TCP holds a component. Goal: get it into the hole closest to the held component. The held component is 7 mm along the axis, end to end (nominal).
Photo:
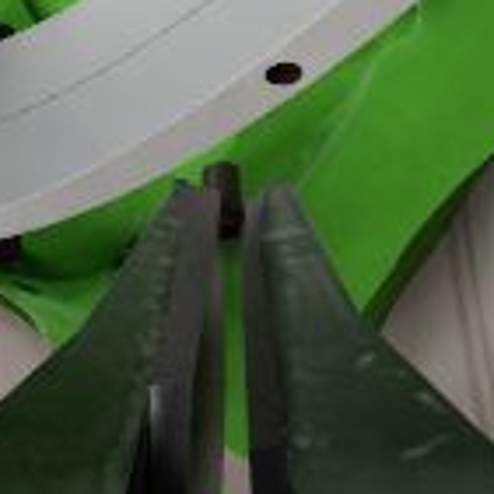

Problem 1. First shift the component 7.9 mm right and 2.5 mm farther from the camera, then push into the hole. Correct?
Yes. It's already straight, so go ahead.
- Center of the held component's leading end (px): (220, 172)
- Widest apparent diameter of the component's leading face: 39 px
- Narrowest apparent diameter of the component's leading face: 21 px
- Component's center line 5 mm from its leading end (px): (223, 214)
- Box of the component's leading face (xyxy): [201, 162, 240, 183]
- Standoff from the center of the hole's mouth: 13.8 mm
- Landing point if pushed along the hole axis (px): (214, 67)
